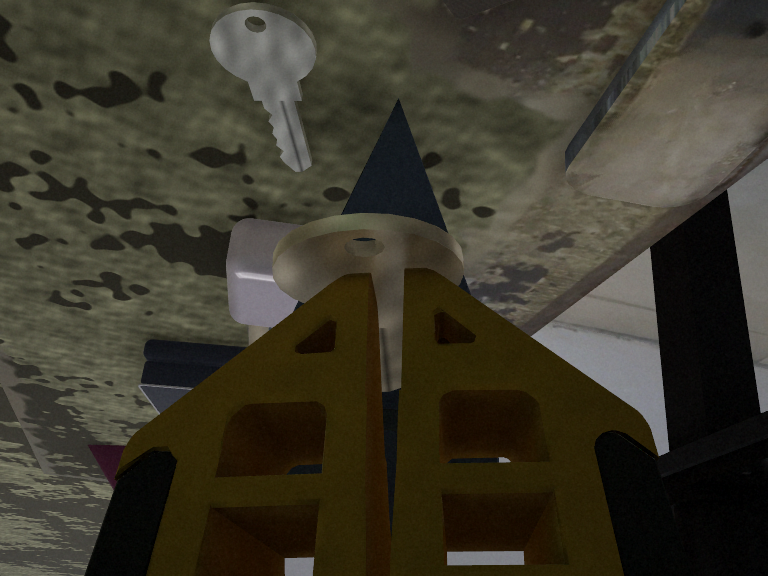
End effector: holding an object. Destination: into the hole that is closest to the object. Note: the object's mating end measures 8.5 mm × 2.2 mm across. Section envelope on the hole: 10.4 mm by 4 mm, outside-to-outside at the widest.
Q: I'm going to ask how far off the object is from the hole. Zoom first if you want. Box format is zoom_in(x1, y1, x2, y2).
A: zoom_in(290, 300, 450, 460)
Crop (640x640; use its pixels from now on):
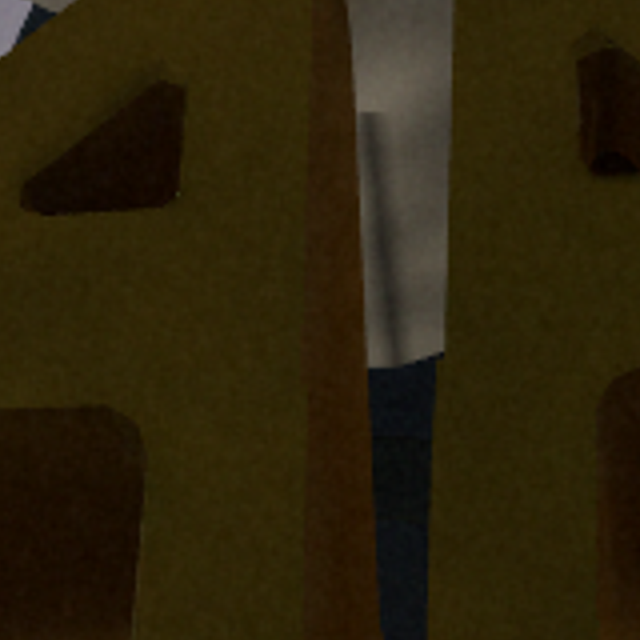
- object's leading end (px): (384, 344)
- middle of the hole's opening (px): (373, 477)
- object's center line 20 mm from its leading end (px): (361, 191)
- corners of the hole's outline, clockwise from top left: (275, 433), (474, 446), (471, 521), (271, 508)
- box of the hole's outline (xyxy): [271, 433, 474, 521]
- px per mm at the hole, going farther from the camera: 18.6
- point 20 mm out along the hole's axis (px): (402, 347)
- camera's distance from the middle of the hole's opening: 16.7 cm
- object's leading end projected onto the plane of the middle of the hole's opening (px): (360, 463)
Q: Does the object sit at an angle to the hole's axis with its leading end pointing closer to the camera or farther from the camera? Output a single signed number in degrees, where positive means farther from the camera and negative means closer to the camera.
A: 3
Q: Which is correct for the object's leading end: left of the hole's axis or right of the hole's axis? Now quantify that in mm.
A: left, 0.8 mm
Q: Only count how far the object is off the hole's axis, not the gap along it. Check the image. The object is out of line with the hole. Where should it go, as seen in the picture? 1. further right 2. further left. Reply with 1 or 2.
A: 1
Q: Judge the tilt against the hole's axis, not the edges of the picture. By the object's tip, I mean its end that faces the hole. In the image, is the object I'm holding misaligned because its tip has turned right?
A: Yes
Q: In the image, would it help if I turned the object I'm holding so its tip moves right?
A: No
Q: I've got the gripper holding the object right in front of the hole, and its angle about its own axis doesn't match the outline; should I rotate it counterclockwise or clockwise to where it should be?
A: Rotate it 3° clockwise.
